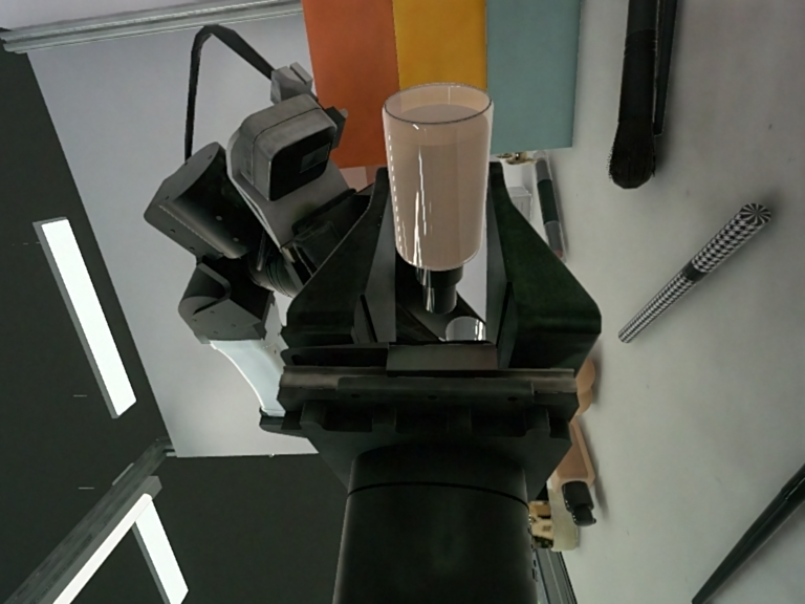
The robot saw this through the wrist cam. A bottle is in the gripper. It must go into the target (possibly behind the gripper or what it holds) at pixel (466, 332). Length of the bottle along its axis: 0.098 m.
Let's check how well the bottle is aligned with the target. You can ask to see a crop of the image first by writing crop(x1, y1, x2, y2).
crop(330, 230, 510, 410)
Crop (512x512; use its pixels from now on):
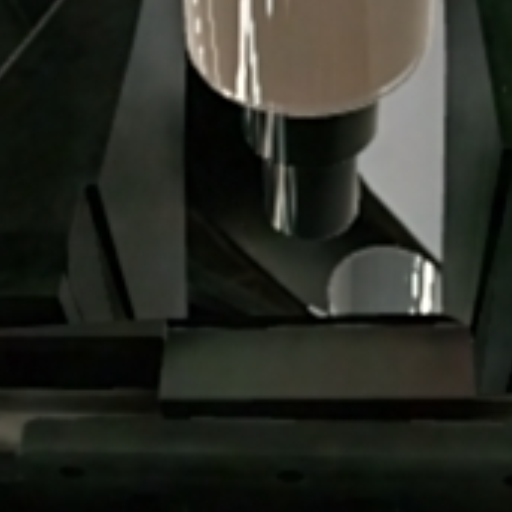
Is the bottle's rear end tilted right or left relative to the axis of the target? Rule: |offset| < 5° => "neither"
neither
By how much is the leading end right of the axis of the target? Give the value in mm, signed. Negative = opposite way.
-14.6
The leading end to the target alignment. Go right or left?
right
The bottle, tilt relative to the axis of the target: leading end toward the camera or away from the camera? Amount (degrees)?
1° toward
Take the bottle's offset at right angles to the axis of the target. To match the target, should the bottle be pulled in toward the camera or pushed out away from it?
Pushed out
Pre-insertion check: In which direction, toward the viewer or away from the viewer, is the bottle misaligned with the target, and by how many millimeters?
Toward the viewer, 3.3 mm
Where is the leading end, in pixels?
x=311, y=210
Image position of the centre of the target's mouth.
x=387, y=290
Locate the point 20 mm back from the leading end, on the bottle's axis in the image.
x=310, y=126
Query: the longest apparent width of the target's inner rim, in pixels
112
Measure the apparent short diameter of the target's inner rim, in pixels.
84
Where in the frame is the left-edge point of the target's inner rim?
x=331, y=288
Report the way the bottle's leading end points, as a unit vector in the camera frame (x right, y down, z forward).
[0.07, 0.70, 0.71]
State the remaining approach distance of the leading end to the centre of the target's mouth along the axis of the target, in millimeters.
25.5 mm
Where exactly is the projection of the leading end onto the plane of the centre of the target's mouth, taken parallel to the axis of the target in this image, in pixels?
x=310, y=300
